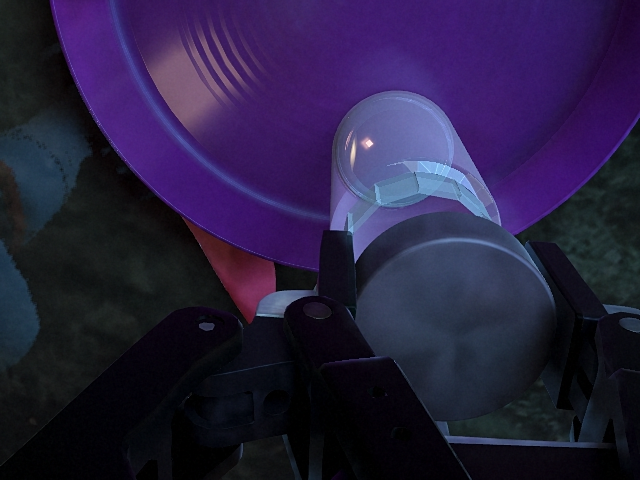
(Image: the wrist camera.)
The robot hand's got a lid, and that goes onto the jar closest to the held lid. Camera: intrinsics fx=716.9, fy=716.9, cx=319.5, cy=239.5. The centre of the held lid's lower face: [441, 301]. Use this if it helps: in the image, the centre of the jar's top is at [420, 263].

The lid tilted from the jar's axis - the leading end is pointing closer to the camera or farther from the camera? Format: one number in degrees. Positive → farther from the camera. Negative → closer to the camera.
1
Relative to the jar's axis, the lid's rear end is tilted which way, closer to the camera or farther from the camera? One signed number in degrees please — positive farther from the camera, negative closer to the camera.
-1
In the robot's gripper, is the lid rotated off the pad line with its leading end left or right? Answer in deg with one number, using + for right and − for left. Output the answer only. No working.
0
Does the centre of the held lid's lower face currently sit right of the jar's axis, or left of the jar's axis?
right
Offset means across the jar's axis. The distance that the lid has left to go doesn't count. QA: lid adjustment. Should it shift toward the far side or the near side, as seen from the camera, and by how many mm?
Near side, 6.0 mm
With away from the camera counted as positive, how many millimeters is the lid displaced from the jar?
6.0 mm
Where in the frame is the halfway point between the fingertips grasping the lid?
[431, 273]
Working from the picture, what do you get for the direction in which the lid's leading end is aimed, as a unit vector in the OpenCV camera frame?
[0.01, -0.38, 0.92]
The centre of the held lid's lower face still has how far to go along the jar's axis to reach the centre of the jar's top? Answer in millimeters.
8.5 mm
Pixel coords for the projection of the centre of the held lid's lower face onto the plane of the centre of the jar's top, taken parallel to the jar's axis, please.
[436, 284]
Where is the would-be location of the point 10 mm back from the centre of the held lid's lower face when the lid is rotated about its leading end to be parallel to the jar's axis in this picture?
[447, 324]
